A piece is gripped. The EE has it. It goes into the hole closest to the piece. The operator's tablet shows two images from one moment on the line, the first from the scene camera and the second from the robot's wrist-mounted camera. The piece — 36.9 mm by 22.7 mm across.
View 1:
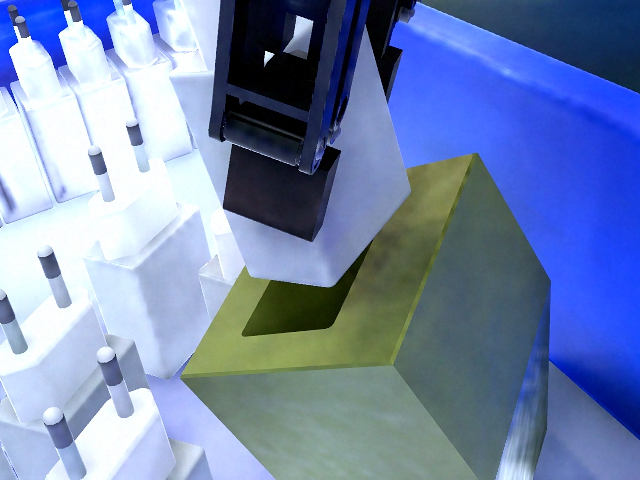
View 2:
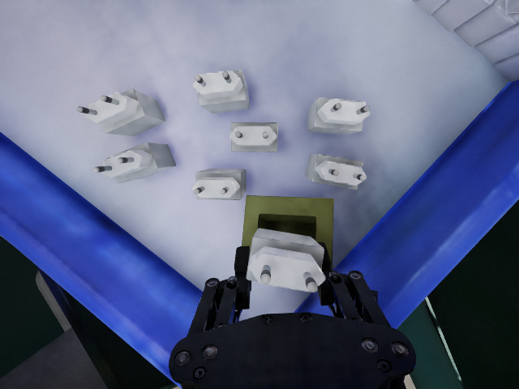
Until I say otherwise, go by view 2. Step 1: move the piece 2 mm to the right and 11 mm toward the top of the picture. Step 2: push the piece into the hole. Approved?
Not yet. Swing the piece's rear end 8 degrees to the left and 12 degrees toward the top of the picture, pivoting on its leading end. Twist it 6 degrees anticlockwise, as seen from its rear end. Then make that move, and push it straight in.
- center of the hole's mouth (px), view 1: (317, 266)
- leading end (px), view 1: (333, 234)
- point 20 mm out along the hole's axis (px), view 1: (271, 205)
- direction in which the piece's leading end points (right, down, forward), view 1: [0.28, 0.81, 0.51]
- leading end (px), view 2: (282, 248)
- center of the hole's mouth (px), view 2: (285, 233)
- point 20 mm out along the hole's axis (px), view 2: (282, 230)
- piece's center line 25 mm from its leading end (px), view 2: (283, 255)
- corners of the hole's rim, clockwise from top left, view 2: (258, 213), (316, 216), (315, 255), (255, 251)
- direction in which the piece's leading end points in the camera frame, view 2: [0.05, 0.03, 1.00]
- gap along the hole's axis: 9 mm
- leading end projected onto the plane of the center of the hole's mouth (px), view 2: (283, 249)
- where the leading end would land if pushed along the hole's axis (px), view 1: (354, 263)
